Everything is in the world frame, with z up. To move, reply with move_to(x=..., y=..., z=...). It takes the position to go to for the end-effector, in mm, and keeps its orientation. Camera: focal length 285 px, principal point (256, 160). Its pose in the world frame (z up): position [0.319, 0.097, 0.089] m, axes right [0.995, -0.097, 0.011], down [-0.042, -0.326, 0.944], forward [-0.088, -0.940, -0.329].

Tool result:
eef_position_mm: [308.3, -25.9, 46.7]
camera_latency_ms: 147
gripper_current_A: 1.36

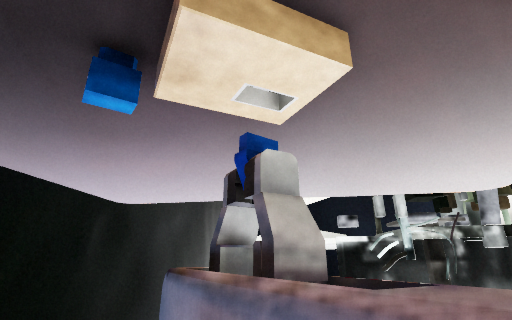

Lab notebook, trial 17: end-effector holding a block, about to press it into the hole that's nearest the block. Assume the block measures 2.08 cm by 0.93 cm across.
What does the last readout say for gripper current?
1.36 A
